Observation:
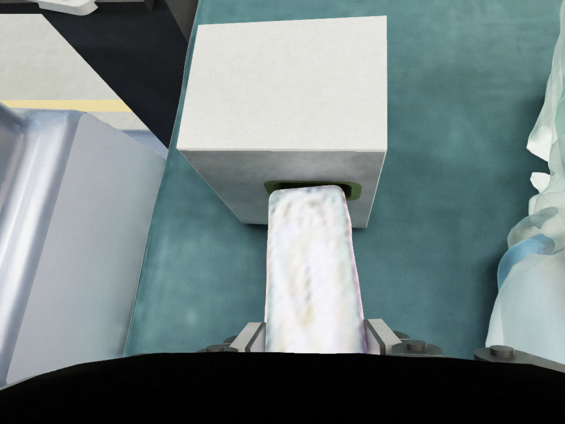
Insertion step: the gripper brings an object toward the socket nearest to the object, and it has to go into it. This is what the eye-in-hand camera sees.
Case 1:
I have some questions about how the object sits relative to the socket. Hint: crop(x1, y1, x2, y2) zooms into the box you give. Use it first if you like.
crop(160, 110, 450, 400)
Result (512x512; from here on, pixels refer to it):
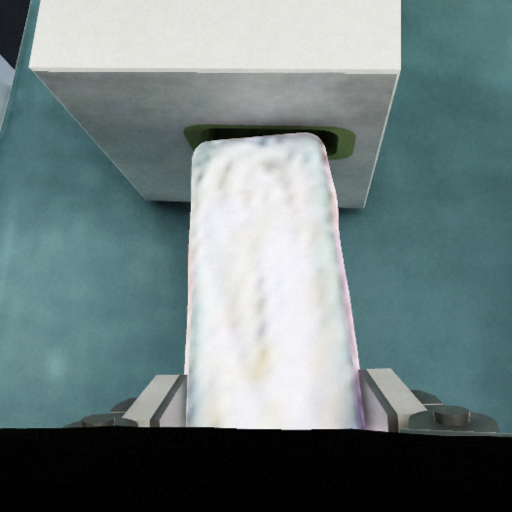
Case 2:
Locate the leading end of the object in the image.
(259, 151)
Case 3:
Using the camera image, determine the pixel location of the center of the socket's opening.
(269, 143)
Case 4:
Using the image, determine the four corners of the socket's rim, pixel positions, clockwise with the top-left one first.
(197, 127), (339, 130), (336, 157), (209, 154)
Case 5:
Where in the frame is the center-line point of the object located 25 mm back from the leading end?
(264, 230)
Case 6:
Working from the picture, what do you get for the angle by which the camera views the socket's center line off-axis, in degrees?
69.4
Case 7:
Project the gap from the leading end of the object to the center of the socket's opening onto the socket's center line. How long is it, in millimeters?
4.5 mm
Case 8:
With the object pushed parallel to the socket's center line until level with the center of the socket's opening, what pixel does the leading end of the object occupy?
(260, 135)
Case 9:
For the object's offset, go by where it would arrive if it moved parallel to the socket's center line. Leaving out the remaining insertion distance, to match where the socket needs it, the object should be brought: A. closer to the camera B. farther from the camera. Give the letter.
B
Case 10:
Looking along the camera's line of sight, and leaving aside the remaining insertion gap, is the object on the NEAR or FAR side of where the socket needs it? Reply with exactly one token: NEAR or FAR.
NEAR
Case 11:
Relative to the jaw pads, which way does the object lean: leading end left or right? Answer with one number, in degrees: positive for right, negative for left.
-0.8
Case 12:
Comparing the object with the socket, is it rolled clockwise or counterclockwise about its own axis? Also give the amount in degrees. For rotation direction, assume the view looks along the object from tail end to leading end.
0.9° clockwise
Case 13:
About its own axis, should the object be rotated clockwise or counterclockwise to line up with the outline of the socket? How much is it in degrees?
0.9° counterclockwise
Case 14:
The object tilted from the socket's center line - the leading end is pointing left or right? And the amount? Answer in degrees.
5.8° left
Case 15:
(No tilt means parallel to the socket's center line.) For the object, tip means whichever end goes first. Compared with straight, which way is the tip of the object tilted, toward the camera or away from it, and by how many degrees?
Away from the camera, 17.3°
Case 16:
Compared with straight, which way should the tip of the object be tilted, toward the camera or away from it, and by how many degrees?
Toward the camera, 17.3°
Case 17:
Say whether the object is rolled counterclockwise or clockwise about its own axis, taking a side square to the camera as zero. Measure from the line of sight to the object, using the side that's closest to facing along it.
Counterclockwise
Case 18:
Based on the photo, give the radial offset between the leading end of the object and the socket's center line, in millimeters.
6.1
